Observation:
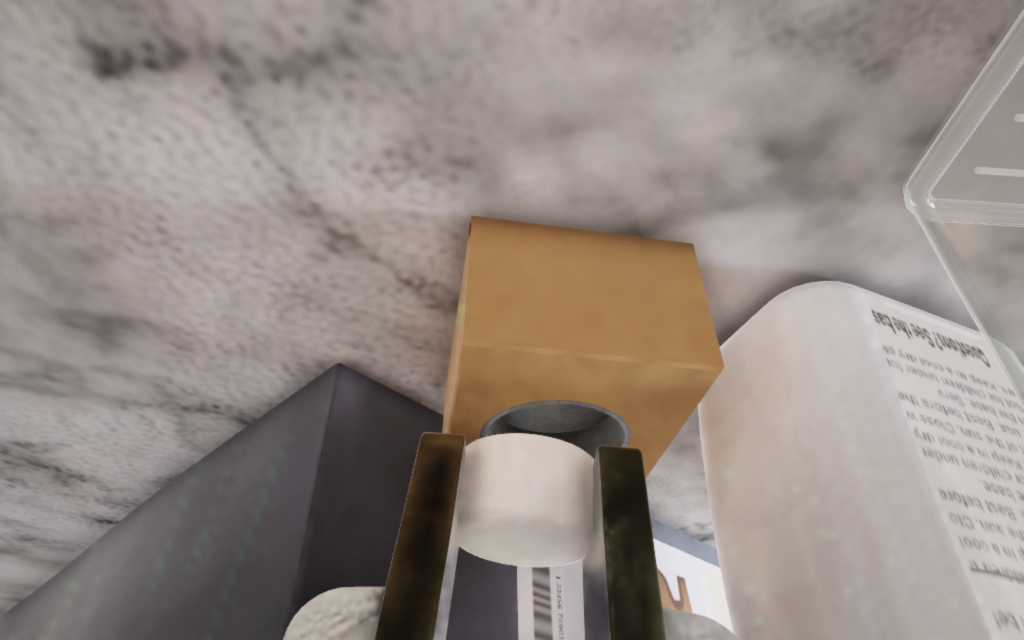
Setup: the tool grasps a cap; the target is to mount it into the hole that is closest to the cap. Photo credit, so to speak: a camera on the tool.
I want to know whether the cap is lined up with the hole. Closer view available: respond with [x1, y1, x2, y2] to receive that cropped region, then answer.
[350, 230, 700, 580]
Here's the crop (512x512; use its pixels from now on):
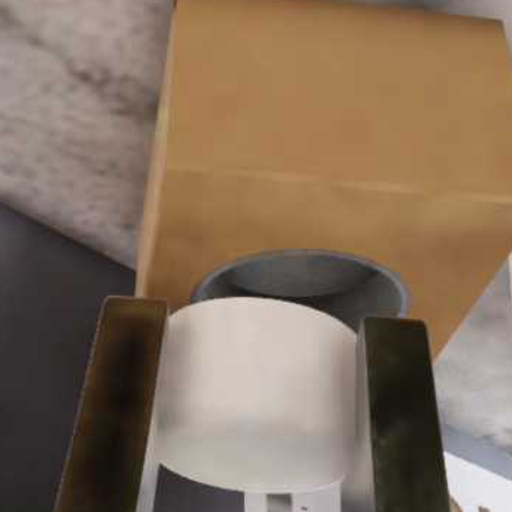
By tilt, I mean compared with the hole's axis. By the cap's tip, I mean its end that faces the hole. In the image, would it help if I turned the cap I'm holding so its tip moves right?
No
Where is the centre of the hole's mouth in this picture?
(300, 306)
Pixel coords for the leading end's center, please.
(261, 346)
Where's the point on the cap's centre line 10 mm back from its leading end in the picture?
(254, 426)
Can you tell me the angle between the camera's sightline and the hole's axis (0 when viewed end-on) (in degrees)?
61°
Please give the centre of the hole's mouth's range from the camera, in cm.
12.2 cm
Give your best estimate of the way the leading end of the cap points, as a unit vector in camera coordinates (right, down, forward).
[0.09, -0.77, 0.64]
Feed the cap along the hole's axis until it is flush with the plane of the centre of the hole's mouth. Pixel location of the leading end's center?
(260, 298)
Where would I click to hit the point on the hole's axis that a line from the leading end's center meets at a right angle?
(302, 353)
